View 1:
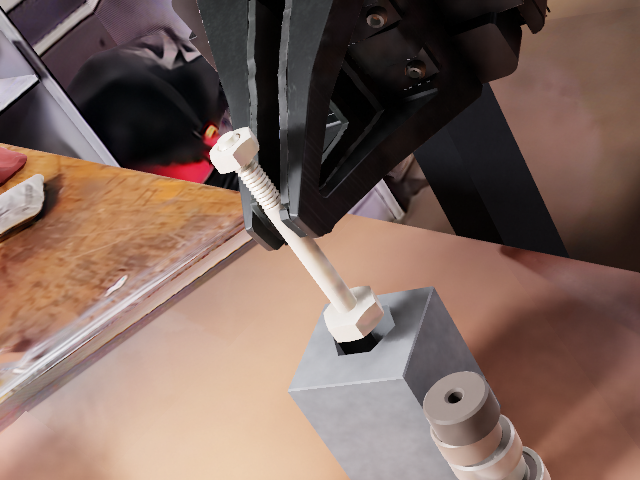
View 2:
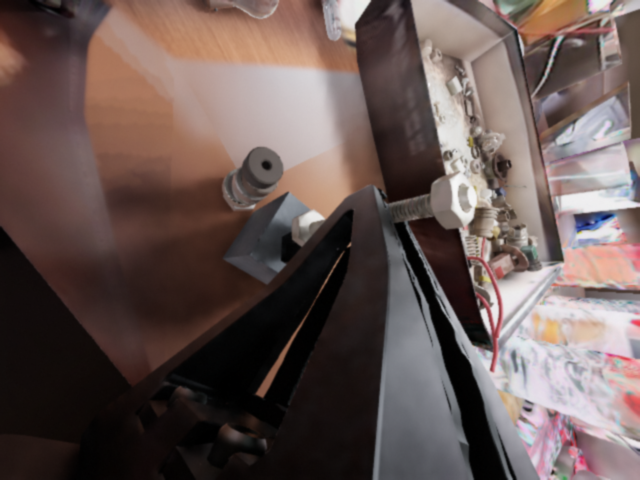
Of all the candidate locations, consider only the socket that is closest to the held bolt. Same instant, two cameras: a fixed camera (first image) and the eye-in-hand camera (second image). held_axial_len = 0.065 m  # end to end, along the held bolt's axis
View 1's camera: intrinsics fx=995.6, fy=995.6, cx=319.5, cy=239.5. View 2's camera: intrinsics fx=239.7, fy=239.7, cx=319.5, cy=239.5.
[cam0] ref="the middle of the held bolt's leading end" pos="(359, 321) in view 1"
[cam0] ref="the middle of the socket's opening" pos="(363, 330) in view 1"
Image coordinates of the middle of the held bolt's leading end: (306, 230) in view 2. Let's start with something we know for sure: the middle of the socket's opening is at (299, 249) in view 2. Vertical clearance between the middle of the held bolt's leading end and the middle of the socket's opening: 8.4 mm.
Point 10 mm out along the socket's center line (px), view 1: (347, 304)
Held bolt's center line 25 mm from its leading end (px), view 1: (312, 256)
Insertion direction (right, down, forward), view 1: [0.46, 0.74, 0.49]
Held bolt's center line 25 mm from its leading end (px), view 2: (345, 222)
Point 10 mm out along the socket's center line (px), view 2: (310, 248)
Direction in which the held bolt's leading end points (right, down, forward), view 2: [-0.60, 0.08, 0.80]
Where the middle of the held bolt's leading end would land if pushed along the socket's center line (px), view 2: (297, 233)
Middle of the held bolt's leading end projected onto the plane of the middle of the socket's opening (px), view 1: (372, 342)
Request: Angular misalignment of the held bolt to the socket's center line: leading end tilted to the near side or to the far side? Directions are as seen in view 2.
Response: Near side
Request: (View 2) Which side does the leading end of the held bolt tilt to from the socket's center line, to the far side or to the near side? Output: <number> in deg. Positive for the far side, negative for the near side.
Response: -3
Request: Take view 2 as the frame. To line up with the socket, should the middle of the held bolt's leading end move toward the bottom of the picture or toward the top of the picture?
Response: Down
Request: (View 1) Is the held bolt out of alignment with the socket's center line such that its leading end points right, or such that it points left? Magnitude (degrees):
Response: 3° right
